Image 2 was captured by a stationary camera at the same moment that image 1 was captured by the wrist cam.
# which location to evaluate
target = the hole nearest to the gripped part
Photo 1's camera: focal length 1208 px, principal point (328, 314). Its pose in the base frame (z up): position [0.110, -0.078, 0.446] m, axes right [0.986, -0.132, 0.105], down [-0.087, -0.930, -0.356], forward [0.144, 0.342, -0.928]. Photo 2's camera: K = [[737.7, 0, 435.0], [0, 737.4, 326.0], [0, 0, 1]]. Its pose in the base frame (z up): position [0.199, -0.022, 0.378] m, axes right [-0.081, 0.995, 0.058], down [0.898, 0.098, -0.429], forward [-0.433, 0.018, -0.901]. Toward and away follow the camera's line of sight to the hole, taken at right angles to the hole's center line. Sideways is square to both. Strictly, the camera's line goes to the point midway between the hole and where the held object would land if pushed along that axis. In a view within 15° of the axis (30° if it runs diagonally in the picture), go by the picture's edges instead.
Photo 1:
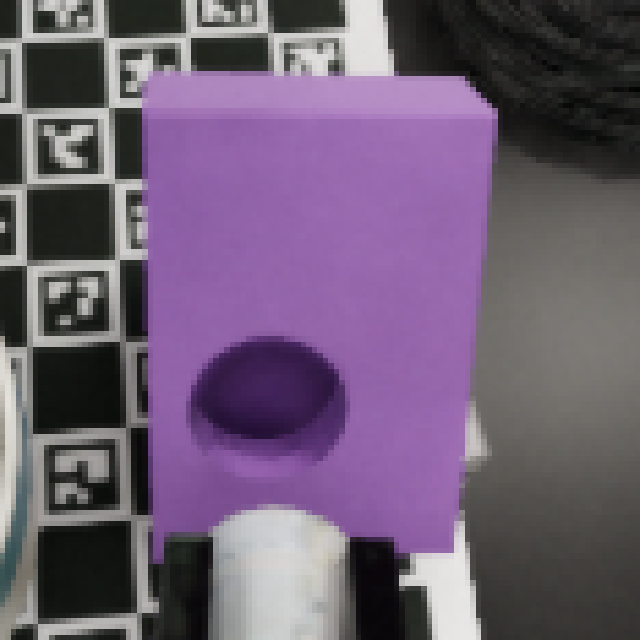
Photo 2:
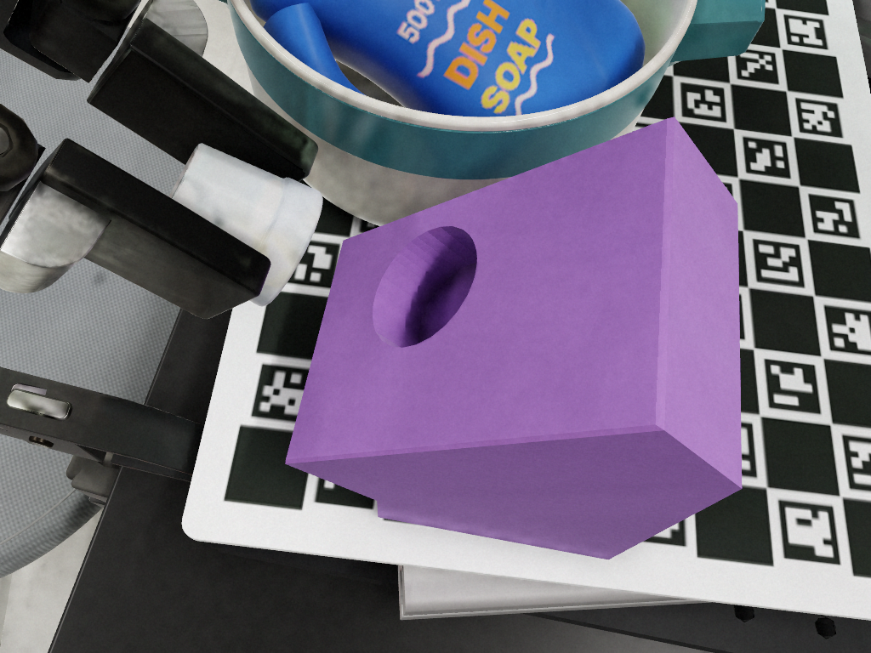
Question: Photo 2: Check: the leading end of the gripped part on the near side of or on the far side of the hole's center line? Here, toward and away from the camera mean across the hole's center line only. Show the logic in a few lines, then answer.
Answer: Photo 2: leading end at (292, 250), hole at (422, 284)
Photo 1: leading end at (275, 557), hole at (268, 410)
Let g be the gap along the axis, d the offset away from photo 2's camera, and s the offset downward in photo 2
s ≈ 8.5 mm
In photo 2 it looks 24.4 mm out along the axis: 0.8 g + 0.6 d - 0.02 s = 24.4
In photo 1 it looks -2.1 mm across the axis (right is positive): -0.67 d + 0.74 s = -2.1
Solving: g = 21.3 mm, d = 12.5 mm
Answer: far side

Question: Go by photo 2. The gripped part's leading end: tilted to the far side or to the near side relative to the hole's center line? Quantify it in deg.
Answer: near side, 15 deg
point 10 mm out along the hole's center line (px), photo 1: (272, 439)
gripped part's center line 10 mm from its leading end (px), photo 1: (274, 609)
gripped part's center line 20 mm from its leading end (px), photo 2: (195, 198)
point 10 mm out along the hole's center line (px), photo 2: (387, 260)
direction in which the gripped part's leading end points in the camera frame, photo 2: [0.81, 0.43, 0.40]
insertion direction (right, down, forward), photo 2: [0.65, 0.43, 0.63]
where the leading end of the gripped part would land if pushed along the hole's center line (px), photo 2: (369, 300)
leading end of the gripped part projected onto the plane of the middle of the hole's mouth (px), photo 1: (266, 486)

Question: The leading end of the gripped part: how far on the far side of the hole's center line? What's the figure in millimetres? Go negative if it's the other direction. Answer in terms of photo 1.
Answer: 15.0

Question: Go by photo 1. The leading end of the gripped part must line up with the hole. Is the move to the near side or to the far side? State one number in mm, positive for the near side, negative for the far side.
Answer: 15.0
